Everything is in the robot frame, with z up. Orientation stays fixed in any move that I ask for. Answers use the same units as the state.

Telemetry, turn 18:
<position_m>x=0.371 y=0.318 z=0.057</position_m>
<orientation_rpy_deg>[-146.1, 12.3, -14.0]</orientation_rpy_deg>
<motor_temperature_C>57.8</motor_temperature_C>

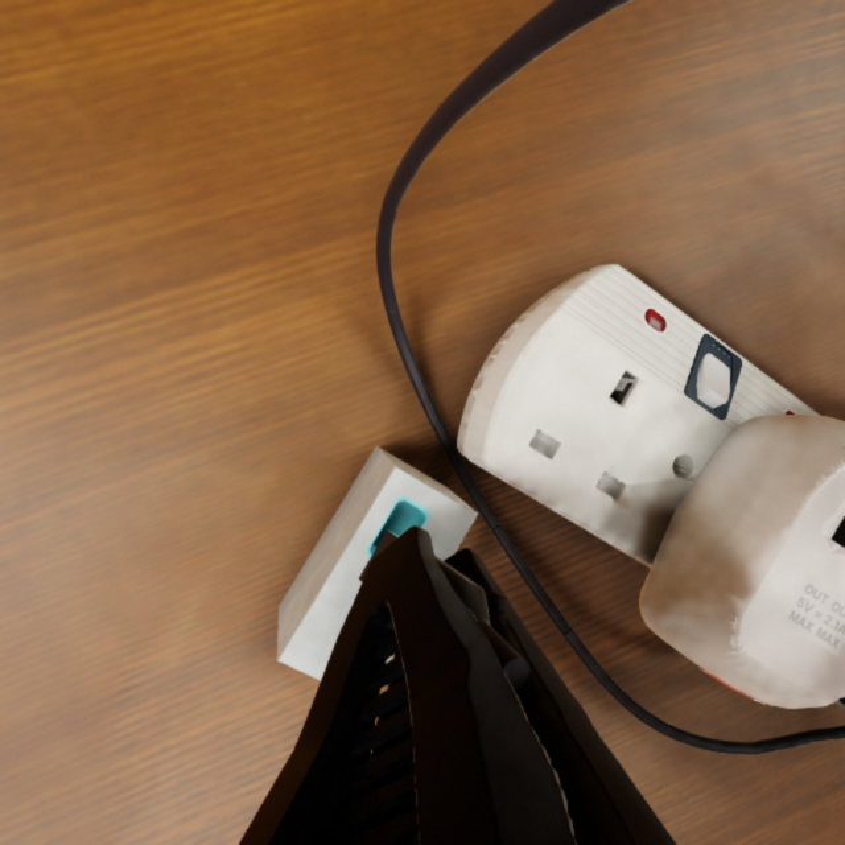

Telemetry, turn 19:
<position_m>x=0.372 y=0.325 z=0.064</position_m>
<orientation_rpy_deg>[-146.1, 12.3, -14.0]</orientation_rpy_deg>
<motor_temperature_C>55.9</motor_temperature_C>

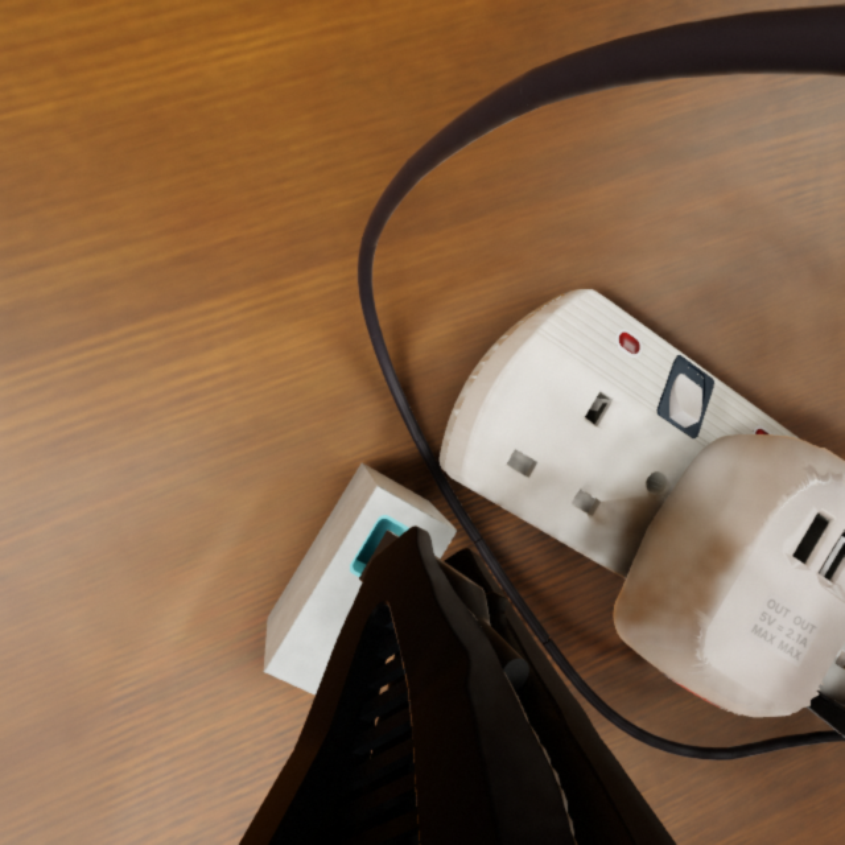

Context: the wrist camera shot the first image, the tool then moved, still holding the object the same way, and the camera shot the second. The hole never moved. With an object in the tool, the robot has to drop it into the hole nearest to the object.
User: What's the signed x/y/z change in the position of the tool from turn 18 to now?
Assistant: x=0.001 y=0.007 z=0.007
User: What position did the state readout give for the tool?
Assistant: x=0.372 y=0.325 z=0.064
